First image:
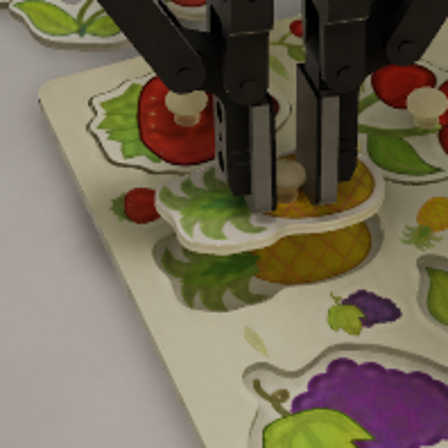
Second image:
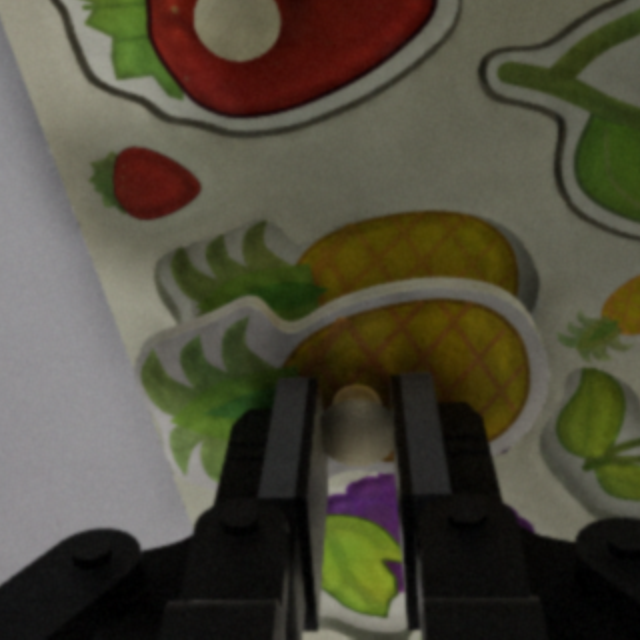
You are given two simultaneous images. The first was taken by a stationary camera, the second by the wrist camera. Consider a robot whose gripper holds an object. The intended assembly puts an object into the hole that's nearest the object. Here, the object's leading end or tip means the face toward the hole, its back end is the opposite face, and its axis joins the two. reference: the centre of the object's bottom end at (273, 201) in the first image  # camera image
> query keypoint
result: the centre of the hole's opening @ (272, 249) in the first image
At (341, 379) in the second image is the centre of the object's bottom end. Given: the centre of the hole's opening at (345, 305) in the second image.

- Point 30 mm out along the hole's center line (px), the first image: (269, 178)
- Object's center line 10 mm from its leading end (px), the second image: (341, 415)
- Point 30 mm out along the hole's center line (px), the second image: (331, 419)
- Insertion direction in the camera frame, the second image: [0.15, -0.57, 0.80]
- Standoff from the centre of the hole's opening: 20.4 mm
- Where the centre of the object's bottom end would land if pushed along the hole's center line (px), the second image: (350, 305)
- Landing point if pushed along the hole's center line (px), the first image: (275, 248)
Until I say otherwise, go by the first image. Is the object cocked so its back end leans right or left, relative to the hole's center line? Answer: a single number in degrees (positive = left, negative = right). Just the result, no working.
-3.0
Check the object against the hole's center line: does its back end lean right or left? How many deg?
Right, 3.0°
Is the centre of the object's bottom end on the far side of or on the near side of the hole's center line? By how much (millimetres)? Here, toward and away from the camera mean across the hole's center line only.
Far side, 0.2 mm
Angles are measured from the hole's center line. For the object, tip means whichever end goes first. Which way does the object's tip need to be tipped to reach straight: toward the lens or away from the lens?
Away from the lens, by 8.2°.
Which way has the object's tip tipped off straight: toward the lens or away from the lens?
Toward the lens, by 8.2°.
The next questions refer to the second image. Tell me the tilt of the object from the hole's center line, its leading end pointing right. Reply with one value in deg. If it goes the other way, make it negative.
-3.6
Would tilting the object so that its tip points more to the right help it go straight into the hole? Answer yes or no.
yes
